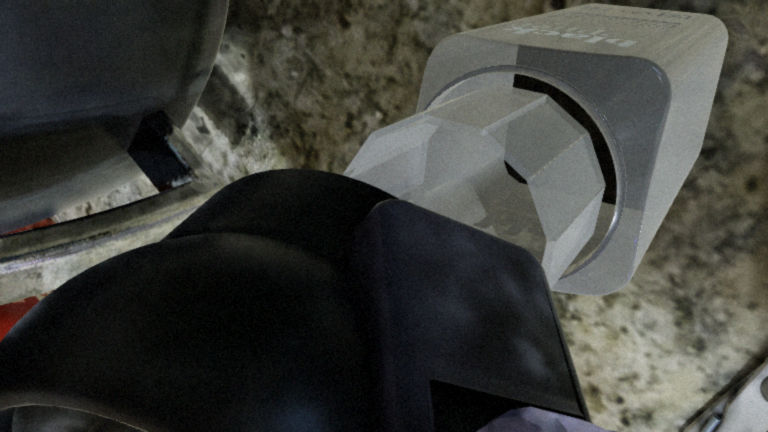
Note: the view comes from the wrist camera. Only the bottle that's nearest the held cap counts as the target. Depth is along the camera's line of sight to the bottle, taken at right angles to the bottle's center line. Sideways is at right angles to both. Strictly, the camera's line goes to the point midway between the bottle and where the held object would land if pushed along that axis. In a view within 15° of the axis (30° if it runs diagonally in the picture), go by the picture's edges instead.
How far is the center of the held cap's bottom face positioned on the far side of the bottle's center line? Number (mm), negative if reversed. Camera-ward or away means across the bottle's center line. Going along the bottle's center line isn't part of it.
2
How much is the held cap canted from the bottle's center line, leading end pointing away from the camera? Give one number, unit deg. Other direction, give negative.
1
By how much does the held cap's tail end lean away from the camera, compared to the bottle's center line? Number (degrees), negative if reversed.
-1
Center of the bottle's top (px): (436,233)
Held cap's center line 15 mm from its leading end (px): (283,397)
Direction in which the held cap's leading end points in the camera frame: [0.34, -0.49, 0.80]
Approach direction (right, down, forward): [0.51, -0.32, 0.80]
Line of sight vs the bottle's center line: 34 degrees
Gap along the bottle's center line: 30 mm
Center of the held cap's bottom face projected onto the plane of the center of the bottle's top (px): (431,244)
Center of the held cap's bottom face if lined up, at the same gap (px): (338,307)
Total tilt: 14 degrees
